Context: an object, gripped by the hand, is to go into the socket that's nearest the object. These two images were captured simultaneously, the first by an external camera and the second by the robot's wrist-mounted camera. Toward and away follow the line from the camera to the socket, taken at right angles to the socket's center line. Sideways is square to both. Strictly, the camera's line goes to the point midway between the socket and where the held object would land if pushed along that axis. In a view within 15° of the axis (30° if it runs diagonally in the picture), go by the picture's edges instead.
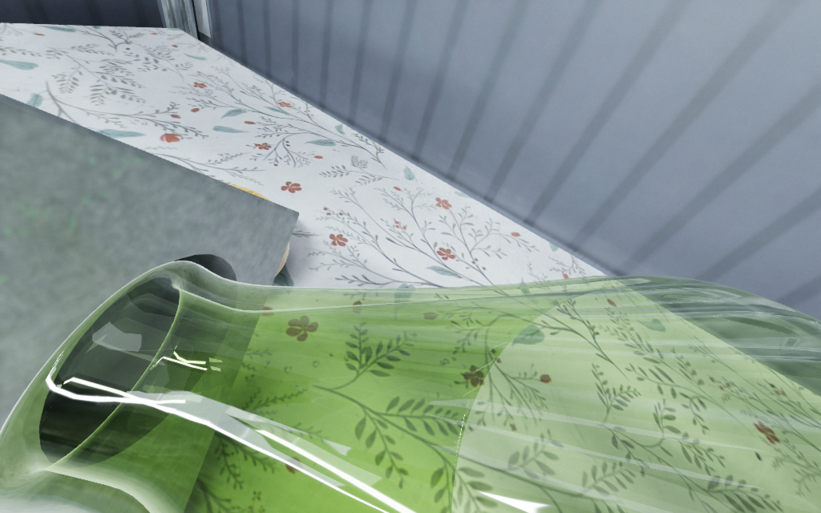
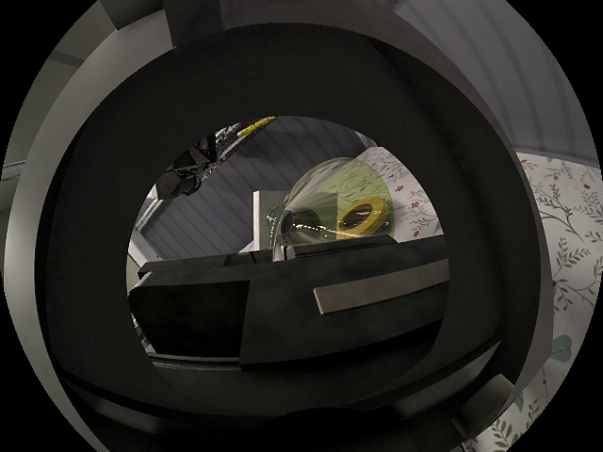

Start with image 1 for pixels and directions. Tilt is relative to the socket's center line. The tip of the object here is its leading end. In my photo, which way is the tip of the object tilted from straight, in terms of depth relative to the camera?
Toward the camera
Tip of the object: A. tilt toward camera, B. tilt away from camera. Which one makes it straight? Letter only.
B
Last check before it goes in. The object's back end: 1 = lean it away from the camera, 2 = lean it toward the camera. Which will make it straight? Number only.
2
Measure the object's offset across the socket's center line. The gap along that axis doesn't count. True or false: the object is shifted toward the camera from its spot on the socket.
True
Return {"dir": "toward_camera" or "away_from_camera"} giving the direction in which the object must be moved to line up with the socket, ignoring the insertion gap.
{"dir": "away_from_camera"}
